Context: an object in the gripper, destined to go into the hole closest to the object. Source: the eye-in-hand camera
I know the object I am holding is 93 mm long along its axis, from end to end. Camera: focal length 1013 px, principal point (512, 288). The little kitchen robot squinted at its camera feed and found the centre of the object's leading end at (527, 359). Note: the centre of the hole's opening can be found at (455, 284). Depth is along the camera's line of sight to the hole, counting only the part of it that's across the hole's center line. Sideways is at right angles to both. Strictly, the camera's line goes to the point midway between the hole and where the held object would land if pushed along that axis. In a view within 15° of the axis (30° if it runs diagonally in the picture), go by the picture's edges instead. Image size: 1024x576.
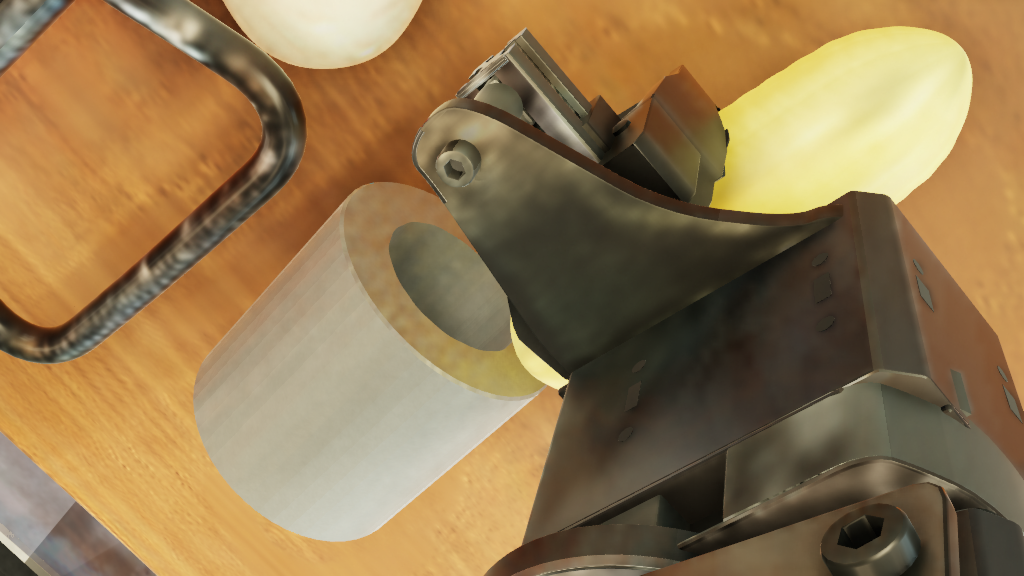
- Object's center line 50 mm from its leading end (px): (734, 211)
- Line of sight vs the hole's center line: 60 deg
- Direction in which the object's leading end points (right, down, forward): [-0.70, 0.54, 0.47]
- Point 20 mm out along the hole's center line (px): (522, 219)
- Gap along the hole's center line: 1.8 mm
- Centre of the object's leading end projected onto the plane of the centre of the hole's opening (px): (521, 365)
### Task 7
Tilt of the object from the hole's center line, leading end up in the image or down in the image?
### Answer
Up
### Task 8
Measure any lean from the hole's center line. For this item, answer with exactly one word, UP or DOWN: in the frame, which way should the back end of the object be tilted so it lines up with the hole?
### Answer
UP
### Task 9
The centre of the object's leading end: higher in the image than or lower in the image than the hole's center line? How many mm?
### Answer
Lower, 20.4 mm
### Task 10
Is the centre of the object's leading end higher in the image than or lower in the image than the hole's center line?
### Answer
Lower
